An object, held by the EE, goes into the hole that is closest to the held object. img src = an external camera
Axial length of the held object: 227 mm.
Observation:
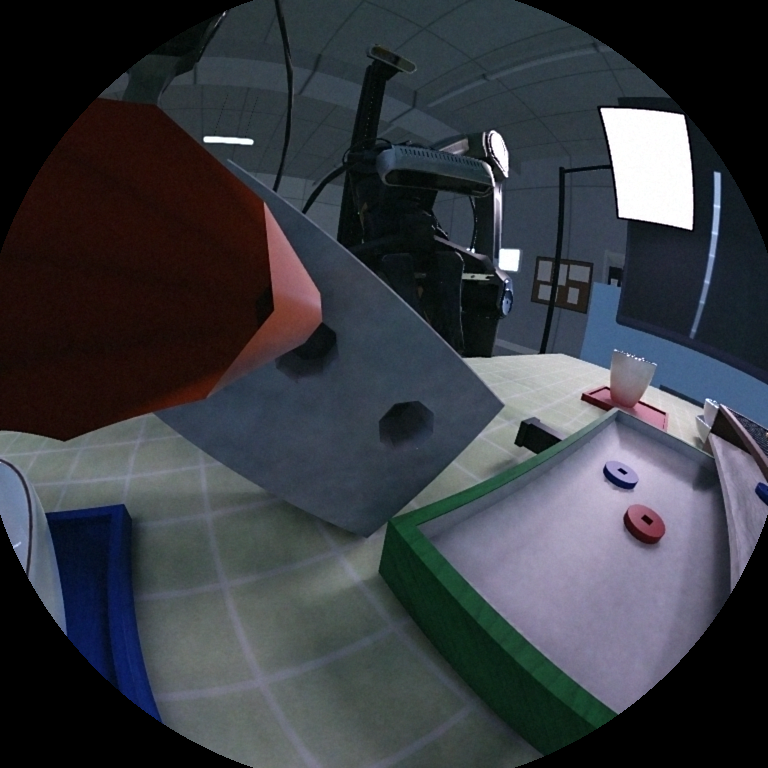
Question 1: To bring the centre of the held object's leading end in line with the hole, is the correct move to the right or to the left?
Right

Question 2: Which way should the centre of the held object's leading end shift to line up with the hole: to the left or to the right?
Right

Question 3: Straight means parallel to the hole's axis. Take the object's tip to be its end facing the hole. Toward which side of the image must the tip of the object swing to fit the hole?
Left

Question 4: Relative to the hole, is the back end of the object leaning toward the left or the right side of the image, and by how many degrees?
Toward the left side, 2 degrees

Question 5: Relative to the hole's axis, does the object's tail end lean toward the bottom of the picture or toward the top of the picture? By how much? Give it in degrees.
Up, 8°

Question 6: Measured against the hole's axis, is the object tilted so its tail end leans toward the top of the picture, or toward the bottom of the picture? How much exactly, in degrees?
Up, 8°

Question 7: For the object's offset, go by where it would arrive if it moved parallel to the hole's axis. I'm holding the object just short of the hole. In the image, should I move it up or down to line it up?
down

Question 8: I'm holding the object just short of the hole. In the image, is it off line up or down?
up
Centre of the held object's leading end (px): [288, 311]
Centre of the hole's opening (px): [305, 351]
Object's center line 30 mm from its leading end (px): [248, 301]
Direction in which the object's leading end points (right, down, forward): [-0.16, -0.21, 0.97]
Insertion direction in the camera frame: [-0.20, -0.34, 0.92]
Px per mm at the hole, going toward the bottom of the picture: 3.5
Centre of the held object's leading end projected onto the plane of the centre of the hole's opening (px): [292, 308]
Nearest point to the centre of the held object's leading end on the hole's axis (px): [303, 360]
